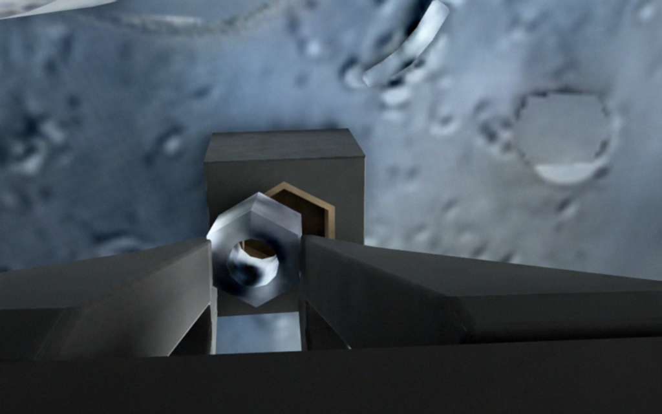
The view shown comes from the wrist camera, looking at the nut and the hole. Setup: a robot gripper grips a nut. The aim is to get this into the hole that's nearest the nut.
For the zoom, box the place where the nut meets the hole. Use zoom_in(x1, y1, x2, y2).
zoom_in(130, 70, 380, 320)
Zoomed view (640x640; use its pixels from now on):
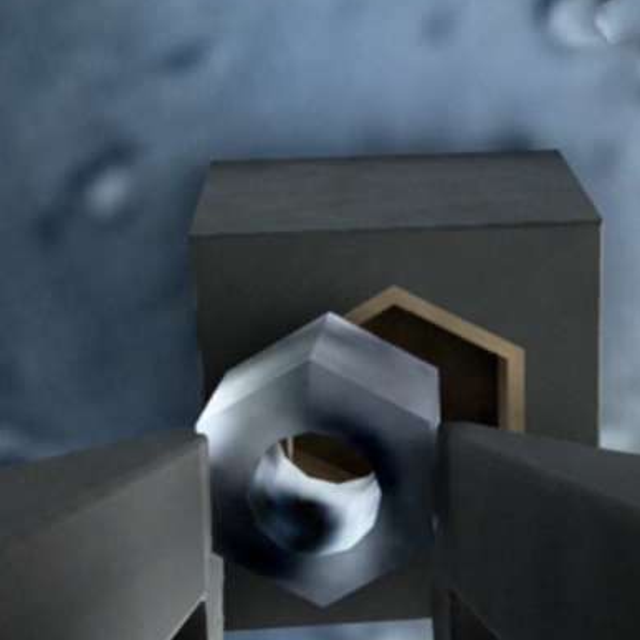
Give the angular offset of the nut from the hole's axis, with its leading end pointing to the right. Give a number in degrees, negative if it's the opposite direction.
+6
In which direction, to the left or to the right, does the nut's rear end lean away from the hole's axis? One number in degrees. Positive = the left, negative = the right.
+6
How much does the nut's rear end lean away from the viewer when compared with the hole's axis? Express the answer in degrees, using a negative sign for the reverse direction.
-3
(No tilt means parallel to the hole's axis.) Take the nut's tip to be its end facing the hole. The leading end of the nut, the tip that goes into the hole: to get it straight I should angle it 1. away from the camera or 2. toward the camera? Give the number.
2
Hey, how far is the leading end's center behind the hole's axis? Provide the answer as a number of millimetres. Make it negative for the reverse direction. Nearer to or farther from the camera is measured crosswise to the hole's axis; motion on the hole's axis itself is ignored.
-1.3
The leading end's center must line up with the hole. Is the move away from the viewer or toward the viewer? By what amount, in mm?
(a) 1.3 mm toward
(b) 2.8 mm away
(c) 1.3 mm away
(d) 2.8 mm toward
c
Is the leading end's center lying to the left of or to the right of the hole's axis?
Left
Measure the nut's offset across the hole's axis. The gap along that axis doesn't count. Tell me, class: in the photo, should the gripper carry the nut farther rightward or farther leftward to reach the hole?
It should carry it farther rightward.
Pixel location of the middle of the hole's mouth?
(398, 423)
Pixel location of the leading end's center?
(335, 428)
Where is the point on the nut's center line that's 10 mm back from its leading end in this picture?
(318, 481)
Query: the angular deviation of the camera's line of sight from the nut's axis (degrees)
21°
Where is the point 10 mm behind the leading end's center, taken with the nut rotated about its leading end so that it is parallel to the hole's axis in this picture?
(336, 487)
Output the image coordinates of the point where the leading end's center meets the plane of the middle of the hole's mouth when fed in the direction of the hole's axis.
(335, 411)
